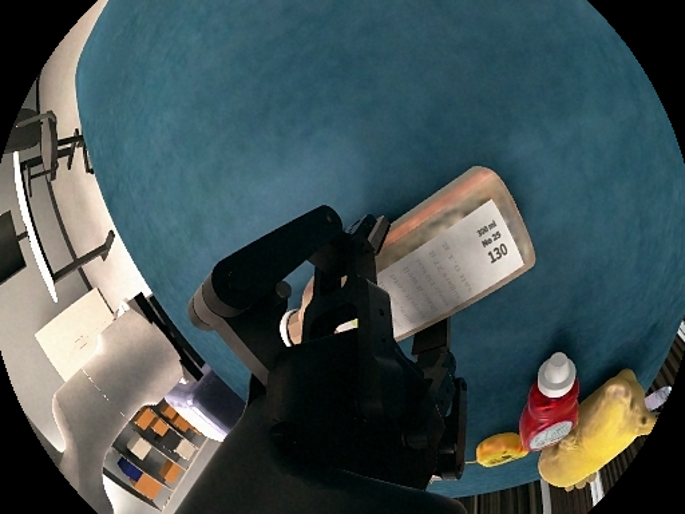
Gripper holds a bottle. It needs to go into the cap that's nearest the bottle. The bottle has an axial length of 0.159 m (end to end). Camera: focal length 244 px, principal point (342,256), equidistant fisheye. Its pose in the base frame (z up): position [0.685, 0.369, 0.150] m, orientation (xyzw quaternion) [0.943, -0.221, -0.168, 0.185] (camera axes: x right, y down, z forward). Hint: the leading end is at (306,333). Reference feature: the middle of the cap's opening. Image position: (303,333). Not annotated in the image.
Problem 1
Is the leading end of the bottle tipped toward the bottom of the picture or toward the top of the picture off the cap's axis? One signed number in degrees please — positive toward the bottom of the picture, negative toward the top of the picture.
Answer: 10
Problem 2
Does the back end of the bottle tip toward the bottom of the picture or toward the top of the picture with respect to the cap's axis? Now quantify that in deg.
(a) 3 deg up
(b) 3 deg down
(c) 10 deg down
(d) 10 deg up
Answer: d
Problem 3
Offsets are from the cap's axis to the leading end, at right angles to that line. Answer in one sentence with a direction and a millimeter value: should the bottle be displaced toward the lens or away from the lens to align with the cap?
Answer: It should be displaced 6 mm away from the lens.
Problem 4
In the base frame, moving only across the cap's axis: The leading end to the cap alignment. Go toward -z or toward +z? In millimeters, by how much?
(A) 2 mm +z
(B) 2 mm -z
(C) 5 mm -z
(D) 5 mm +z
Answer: C
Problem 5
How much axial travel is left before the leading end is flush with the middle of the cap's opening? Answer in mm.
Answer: 7 mm
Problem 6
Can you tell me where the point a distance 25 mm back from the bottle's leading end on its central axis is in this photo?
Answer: (330,320)
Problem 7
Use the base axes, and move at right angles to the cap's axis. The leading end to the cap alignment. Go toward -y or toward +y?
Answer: -y
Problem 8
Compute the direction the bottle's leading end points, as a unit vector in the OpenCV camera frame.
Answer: [-0.75, 0.51, 0.41]
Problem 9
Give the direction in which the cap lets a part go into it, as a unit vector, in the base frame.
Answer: [-1.00, 0.00, 0.00]
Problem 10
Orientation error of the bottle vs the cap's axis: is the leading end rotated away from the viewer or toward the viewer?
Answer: Away
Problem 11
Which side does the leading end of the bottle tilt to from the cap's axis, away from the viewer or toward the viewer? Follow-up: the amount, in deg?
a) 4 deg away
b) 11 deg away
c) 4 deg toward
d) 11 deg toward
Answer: a
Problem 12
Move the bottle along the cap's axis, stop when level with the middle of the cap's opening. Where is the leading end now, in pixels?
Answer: (299,335)
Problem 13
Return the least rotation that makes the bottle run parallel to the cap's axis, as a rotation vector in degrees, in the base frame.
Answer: [0, -2, -10]
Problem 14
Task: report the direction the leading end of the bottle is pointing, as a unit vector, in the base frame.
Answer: [-0.98, -0.18, 0.04]
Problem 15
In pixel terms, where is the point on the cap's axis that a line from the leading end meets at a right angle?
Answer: (310,332)
